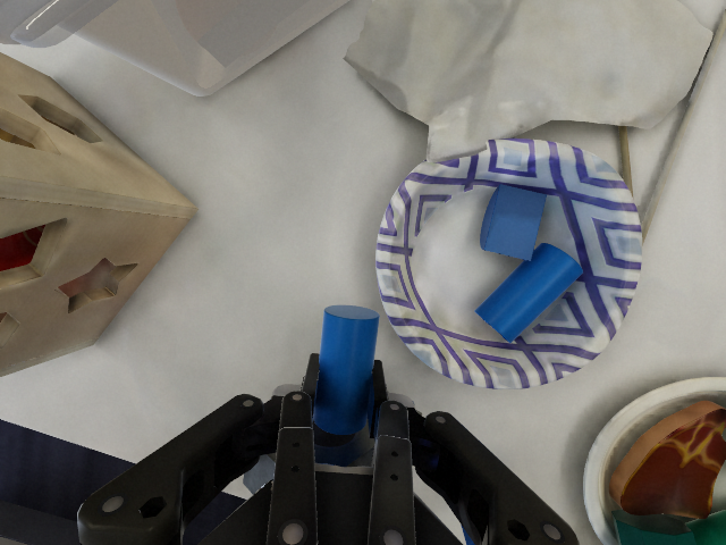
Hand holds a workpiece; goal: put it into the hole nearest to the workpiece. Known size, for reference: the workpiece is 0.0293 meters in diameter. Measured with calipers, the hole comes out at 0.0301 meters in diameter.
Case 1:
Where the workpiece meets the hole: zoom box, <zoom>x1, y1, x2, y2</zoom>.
<zoom>240, 260, 490, 510</zoom>
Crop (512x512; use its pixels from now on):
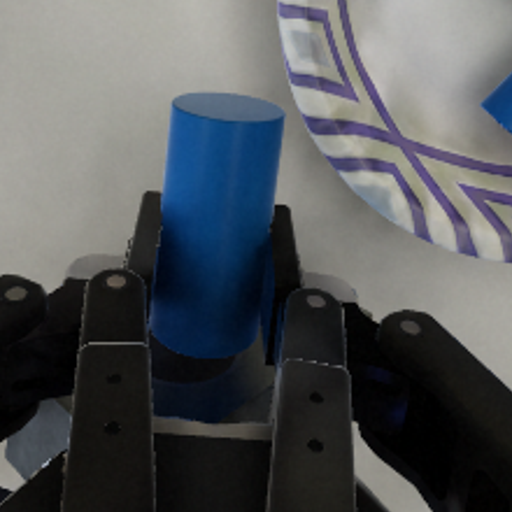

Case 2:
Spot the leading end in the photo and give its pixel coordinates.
(204, 324)

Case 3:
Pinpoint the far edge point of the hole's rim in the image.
(185, 313)

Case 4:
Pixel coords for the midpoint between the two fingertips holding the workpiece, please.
(213, 230)

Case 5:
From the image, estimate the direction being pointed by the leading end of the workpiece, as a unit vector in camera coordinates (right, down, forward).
[-0.11, 0.99, 0.12]

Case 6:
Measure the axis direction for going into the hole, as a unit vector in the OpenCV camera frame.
[-0.12, 0.99, 0.12]

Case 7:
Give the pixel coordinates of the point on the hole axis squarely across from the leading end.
(183, 321)

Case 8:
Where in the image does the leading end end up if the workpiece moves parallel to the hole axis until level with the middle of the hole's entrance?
(201, 348)

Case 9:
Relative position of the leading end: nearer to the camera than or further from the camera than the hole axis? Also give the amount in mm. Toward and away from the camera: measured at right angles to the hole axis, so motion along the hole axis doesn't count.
0.4 mm nearer

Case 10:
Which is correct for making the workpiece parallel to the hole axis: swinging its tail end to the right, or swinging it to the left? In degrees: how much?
1° right

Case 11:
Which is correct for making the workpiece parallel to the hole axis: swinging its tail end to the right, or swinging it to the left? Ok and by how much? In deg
1° right

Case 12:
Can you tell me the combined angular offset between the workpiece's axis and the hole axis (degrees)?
1
